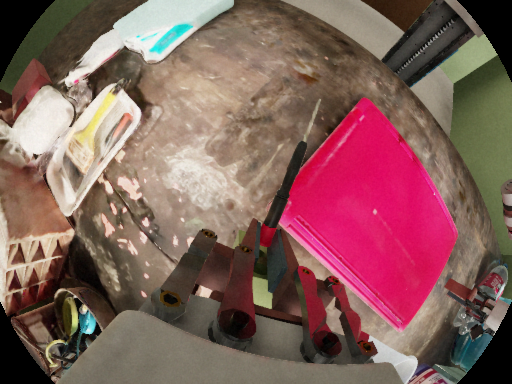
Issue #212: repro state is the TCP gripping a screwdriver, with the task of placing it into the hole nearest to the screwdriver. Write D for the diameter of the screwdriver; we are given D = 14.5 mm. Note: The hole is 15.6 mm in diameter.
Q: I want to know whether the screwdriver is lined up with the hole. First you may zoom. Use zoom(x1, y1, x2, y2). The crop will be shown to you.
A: zoom(210, 180, 310, 280)
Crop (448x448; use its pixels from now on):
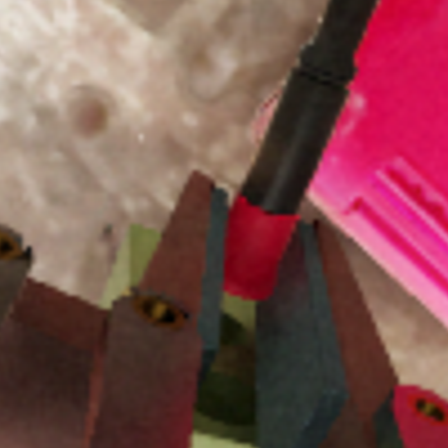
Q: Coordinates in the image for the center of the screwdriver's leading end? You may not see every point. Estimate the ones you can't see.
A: (234, 281)
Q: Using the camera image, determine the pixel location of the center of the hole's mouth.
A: (207, 322)
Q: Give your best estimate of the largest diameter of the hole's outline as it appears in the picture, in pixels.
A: 84 px
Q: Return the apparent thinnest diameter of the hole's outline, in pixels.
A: 34 px
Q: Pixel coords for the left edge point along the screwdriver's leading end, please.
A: (196, 264)
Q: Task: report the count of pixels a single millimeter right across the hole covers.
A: 5.4
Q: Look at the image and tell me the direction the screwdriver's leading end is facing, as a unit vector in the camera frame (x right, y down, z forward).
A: [-0.37, 0.92, 0.12]
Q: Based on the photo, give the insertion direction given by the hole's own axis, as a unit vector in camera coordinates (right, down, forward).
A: [-0.35, 0.93, 0.13]
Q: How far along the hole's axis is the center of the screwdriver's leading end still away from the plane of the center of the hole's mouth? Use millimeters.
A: 10.8 mm
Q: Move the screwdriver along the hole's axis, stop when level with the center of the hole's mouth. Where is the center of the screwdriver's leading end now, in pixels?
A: (213, 331)
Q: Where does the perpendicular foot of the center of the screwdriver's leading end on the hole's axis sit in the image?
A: (228, 272)
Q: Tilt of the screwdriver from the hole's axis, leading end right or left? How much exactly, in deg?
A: Left, 1°
